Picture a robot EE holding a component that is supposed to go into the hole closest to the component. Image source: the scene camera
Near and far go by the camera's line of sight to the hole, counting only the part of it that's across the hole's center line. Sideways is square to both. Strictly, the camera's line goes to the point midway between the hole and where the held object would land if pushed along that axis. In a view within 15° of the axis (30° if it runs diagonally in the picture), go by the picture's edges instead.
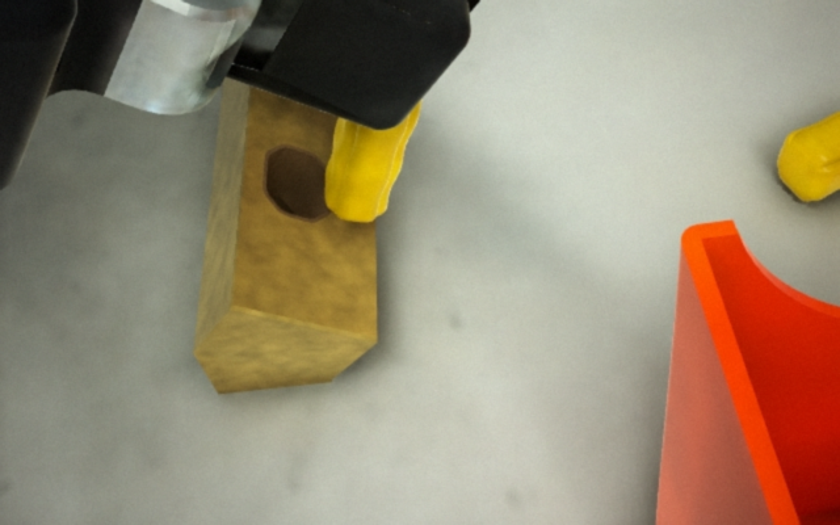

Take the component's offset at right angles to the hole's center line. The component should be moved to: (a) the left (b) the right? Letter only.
a
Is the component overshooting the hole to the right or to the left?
right
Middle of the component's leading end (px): [353, 197]
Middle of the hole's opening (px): [298, 182]
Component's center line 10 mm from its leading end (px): [363, 161]
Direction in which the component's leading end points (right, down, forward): [-0.23, 0.53, 0.82]
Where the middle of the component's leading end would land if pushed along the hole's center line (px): [345, 206]
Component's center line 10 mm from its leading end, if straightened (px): [381, 165]
